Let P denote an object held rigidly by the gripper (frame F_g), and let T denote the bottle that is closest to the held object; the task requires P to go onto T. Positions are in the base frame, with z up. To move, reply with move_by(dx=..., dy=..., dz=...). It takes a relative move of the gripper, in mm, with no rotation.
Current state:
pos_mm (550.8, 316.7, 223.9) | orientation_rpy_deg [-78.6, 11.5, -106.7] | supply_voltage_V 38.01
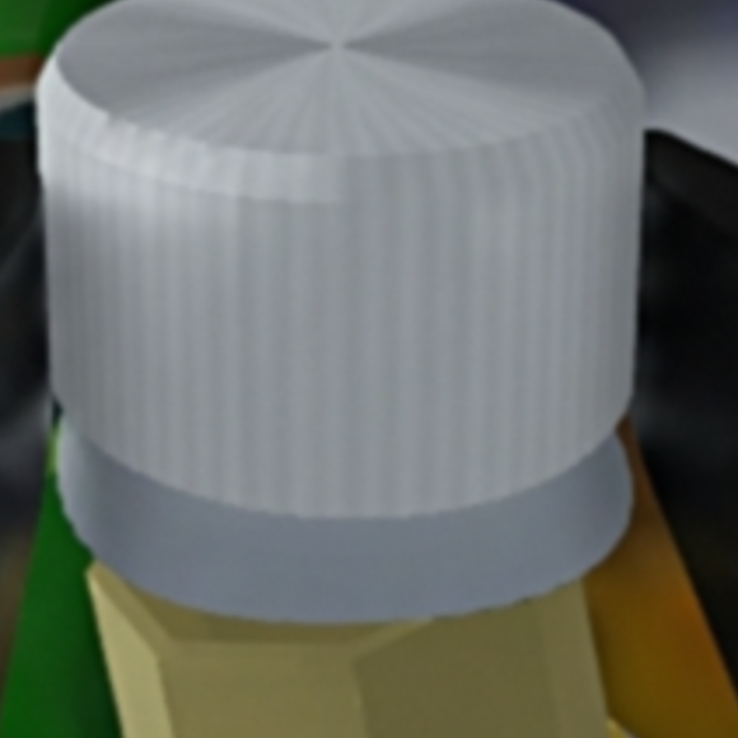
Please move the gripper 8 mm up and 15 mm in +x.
move_by(dx=15.0, dy=0.0, dz=8.0)

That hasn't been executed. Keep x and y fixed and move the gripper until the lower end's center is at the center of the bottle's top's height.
move_by(dx=0.0, dy=0.0, dz=-5.6)
